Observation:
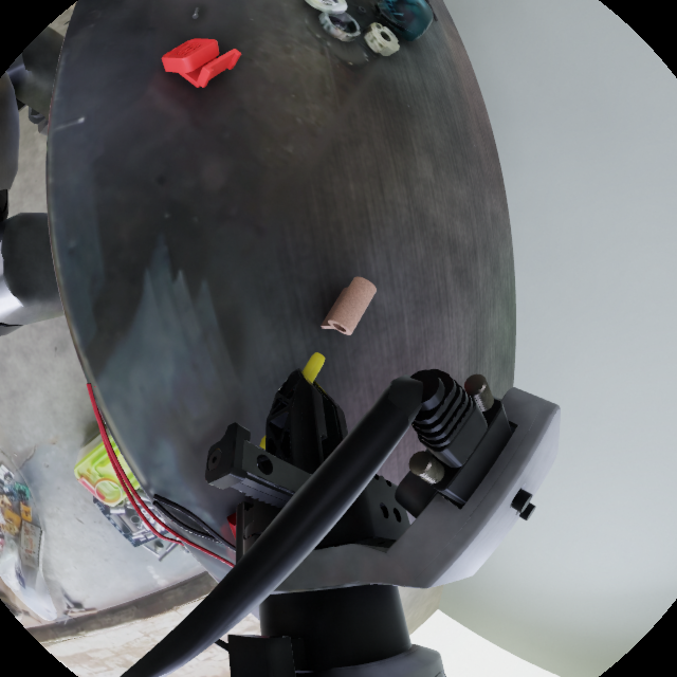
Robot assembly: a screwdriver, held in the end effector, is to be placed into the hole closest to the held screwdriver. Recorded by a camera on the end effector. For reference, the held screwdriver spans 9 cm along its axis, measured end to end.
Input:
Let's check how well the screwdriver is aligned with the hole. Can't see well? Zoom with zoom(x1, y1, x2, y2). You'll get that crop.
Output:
zoom(250, 290, 360, 400)
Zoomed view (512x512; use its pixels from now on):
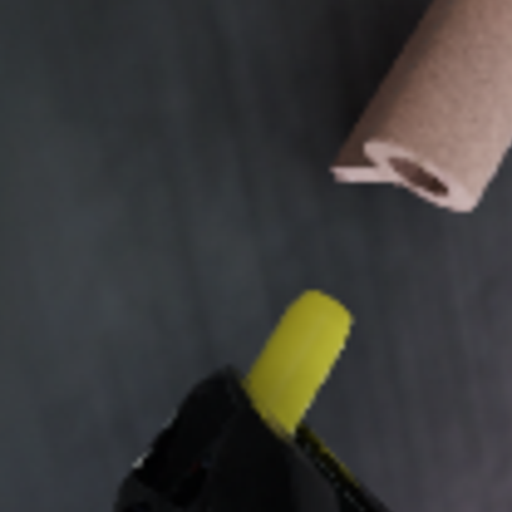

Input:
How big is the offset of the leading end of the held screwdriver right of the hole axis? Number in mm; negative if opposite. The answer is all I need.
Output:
-1.4

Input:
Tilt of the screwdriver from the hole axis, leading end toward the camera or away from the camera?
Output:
Away

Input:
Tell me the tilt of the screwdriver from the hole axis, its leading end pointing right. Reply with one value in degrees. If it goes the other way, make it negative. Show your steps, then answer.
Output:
Leading end at (328, 306)
10 mm back along its center line: (288, 372)
If it were straight, that would be at (287, 374)
The difference has a component of 0.1 px left
At about 8.09 px/mm, that's 0.1 / 8.09 = 0.0 mm
Its rear end leans asin(0.0 / 10) = 0° that way
Final answer: 0

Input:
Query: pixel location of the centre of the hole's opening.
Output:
(418, 176)

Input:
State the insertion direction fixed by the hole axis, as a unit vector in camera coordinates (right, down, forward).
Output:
[0.50, -0.84, 0.22]

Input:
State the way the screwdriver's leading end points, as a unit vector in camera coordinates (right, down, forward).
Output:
[0.47, -0.80, 0.38]

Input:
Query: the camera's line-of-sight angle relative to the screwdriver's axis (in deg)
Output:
72°

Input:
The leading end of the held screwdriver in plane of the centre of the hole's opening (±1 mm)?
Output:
No

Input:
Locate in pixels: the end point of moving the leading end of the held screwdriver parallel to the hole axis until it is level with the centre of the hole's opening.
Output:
(411, 166)
